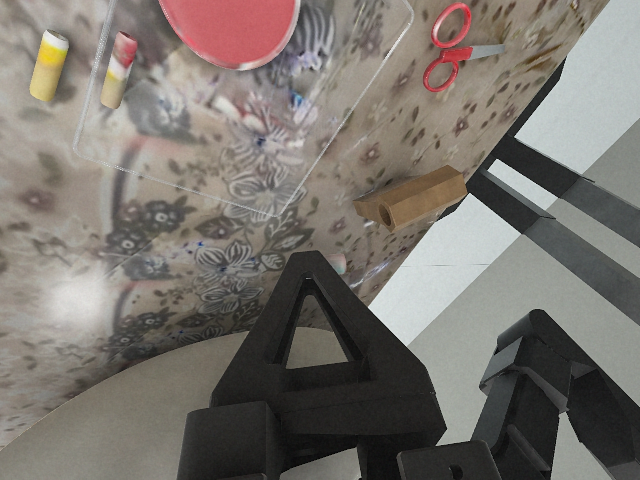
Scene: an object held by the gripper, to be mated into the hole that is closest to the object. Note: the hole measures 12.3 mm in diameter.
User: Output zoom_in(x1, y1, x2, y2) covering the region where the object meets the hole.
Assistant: zoom_in(320, 180, 430, 290)
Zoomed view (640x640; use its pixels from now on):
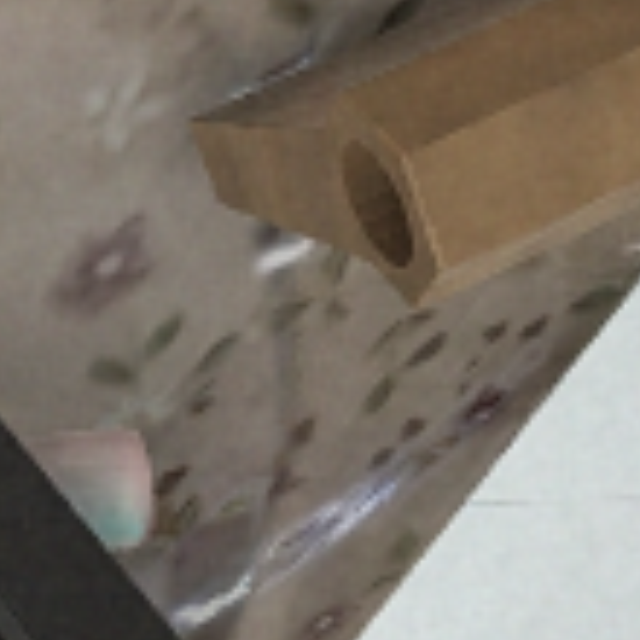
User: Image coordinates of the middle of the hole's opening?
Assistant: (376,204)
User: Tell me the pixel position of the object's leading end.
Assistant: (143,484)
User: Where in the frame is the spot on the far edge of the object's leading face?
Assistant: (134,485)
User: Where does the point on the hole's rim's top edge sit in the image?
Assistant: (345,141)
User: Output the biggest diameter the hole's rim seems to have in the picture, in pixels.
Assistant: 139 px
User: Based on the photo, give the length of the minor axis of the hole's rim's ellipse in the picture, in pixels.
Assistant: 48 px
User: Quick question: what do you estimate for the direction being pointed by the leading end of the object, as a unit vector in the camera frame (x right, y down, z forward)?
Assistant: [0.99, -0.12, 0.08]
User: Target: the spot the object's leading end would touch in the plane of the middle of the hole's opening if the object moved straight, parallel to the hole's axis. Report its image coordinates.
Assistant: (430,349)
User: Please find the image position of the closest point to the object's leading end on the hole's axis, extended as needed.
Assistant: (82,339)
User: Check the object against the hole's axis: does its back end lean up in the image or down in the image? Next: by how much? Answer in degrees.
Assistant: Up, 18°
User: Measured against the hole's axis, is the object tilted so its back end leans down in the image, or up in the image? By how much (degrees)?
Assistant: Up, 18°
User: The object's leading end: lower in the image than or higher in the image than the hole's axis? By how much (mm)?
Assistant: Lower, 13.8 mm
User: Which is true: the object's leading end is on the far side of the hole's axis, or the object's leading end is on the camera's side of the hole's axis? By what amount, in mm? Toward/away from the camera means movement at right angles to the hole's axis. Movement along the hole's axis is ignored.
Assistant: Far side, 3.7 mm
